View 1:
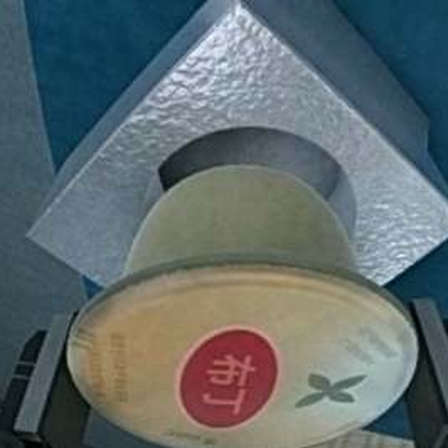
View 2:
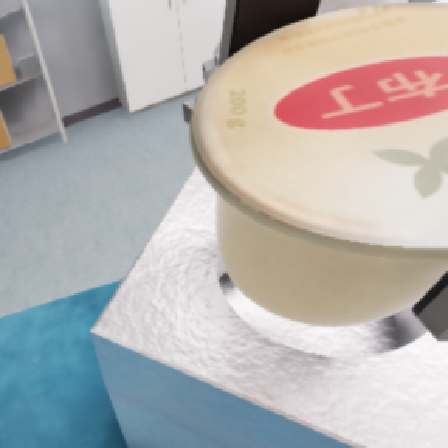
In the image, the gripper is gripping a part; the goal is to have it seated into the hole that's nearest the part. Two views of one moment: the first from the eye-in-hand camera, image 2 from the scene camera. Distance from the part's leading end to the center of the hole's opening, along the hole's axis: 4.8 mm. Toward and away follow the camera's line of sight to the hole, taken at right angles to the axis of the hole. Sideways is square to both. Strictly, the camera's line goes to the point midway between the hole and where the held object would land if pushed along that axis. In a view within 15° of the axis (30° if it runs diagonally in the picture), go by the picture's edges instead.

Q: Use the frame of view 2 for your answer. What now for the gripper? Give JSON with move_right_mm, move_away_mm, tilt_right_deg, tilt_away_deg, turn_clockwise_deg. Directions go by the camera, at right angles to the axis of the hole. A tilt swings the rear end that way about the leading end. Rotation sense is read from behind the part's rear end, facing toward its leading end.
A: {"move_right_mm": 3.8, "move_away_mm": 0.1, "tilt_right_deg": 1, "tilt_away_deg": 2, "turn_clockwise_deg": 0}
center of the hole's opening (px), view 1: (250, 222)
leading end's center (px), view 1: (241, 239)
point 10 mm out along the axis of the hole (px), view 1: (250, 244)
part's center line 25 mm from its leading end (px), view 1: (242, 304)
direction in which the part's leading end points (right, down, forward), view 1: [-0.01, -0.50, 0.87]
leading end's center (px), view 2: (314, 253)
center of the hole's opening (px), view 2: (323, 266)
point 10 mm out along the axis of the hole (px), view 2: (334, 245)
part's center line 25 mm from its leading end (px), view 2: (343, 192)
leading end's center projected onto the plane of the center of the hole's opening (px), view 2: (310, 262)
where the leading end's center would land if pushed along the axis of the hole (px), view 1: (241, 229)
